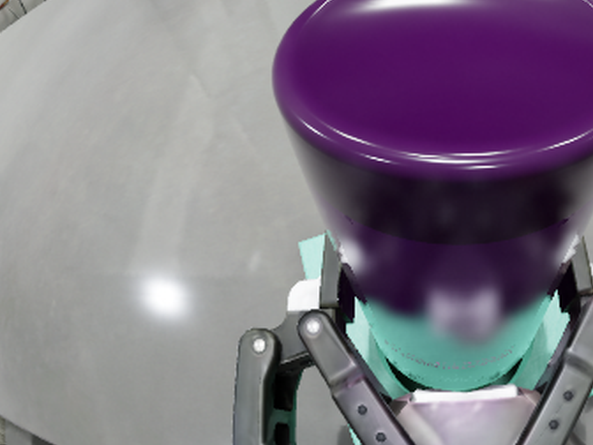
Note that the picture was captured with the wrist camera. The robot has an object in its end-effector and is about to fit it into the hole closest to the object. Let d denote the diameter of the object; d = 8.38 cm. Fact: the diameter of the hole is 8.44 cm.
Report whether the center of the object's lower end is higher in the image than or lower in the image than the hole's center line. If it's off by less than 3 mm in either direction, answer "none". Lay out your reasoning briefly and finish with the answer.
Lower end at (453, 309), hole at (454, 326)
Gap along the axis ≈ 5.1 mm
Pushed straight in, it lands at (453, 311)
Its miss has a component of 14.8 px up in the image
Scale that way ≈ 1.87 px/mm
Offset = 14.8 / 1.87 = 7.9 mm
=> higher

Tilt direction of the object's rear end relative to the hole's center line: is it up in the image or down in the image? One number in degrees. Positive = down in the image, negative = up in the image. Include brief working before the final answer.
Lower end at (453, 309)
50 mm back along its center line: (454, 271)
If it were straight, that would be at (454, 280)
The difference has a component of 9.8 px up in the image
At about 2.41 px/mm, that's 9.8 / 2.41 = 4.1 mm
Its rear end leans asin(4.1 / 50) = 5° that way, so its lower end points down in the image
=> -5
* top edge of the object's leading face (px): (454, 237)
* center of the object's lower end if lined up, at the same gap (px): (454, 324)
